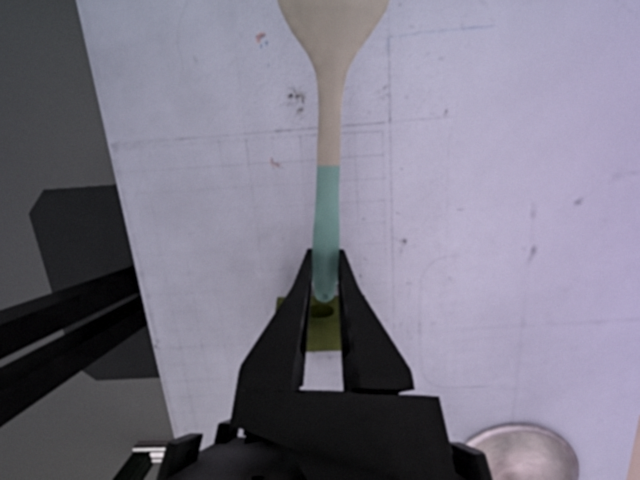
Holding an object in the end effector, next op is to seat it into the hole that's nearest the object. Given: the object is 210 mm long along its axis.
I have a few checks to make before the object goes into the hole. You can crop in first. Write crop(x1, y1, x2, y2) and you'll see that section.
crop(270, 230, 370, 330)
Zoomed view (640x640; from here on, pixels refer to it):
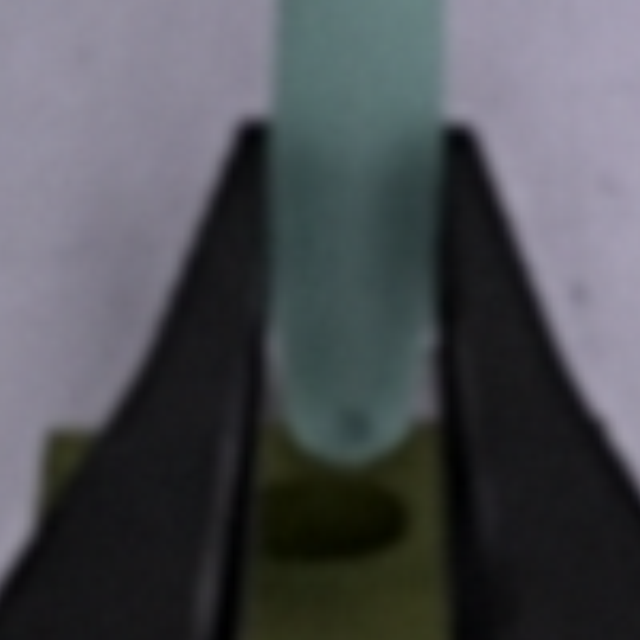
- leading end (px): [347, 453]
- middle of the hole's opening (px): [318, 518]
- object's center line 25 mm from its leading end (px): [352, 315]
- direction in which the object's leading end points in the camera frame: [-0.01, 0.79, 0.61]
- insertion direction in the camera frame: [-0.01, 0.81, 0.59]
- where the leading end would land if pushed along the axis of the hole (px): [346, 488]
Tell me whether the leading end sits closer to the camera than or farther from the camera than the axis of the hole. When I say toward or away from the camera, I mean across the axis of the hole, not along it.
farther
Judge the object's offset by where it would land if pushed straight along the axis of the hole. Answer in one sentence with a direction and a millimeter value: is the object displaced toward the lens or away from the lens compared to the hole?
It is displaced 4.5 mm away from the lens.
